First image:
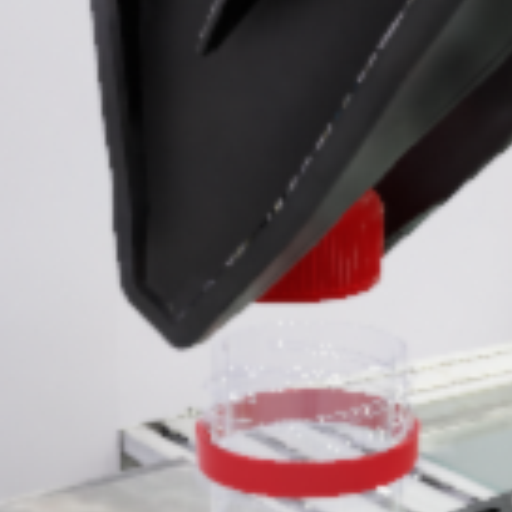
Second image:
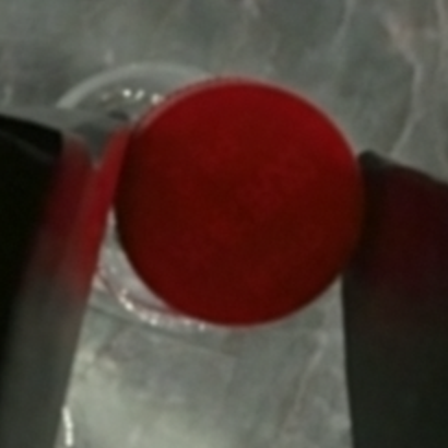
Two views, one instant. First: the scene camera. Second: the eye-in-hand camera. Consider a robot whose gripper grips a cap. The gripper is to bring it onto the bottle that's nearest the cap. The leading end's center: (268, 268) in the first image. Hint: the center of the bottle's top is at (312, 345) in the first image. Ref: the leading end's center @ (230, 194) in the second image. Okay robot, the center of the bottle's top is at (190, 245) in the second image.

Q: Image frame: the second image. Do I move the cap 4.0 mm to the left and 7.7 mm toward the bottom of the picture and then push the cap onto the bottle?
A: Not yet. Swing the cap's rear end 2 deg to the right and 3 deg toward the top of the picture, pivoting on its leading end. Then make that move, and push it straight on.
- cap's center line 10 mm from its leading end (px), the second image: (242, 208)
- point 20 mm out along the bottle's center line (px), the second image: (212, 277)
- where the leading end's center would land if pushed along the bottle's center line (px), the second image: (220, 187)
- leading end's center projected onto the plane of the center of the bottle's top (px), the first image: (268, 330)
